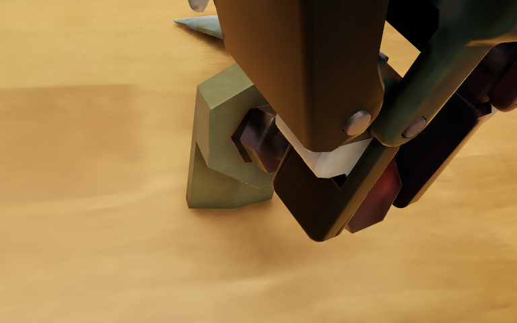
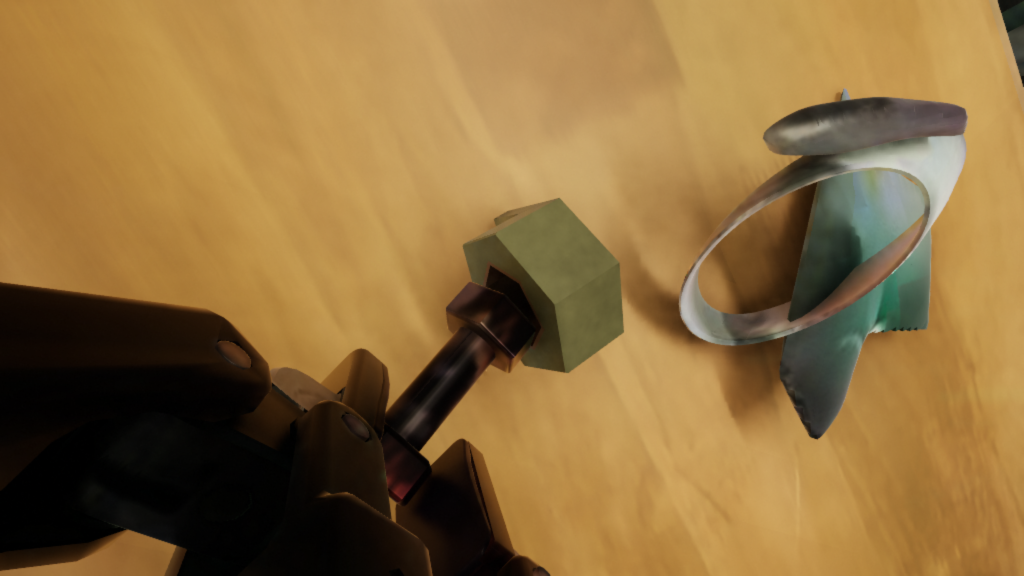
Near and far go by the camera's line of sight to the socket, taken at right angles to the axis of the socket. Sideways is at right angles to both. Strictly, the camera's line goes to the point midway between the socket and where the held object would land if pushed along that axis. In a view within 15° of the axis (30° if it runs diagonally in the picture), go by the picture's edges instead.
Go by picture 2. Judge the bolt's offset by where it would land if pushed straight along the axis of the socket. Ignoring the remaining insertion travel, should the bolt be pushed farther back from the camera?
Yes.
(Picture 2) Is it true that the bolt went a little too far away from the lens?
No
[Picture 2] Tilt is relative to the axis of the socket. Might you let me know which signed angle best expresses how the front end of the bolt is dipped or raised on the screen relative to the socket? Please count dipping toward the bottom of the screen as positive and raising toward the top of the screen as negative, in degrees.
-17°
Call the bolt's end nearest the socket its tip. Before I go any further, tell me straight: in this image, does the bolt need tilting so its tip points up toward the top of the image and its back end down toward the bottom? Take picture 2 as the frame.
No
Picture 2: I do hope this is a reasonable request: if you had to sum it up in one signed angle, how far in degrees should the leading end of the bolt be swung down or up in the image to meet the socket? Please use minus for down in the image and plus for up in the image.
-17°
